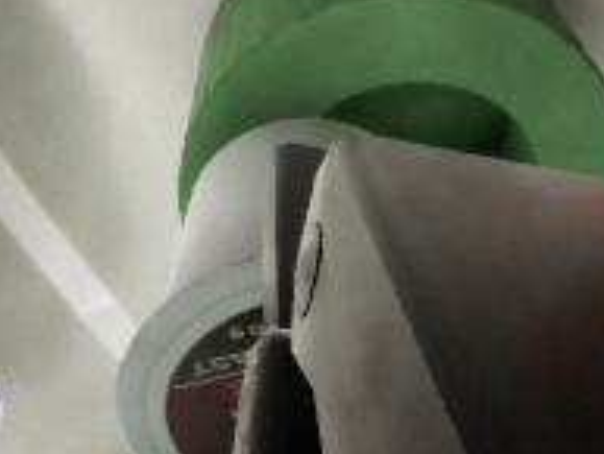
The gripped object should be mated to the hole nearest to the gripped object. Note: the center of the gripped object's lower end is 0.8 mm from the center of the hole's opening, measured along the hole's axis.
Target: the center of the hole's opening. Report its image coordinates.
(409, 204)
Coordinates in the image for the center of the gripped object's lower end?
(304, 214)
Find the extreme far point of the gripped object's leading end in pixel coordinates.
(317, 301)
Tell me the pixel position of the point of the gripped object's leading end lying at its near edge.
(289, 115)
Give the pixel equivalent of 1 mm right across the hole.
6.3
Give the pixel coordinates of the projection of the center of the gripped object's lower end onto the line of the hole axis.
(409, 207)
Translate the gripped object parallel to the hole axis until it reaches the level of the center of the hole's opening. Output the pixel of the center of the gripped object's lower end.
(303, 212)
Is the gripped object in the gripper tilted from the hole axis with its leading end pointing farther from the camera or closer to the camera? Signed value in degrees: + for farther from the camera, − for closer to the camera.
-1
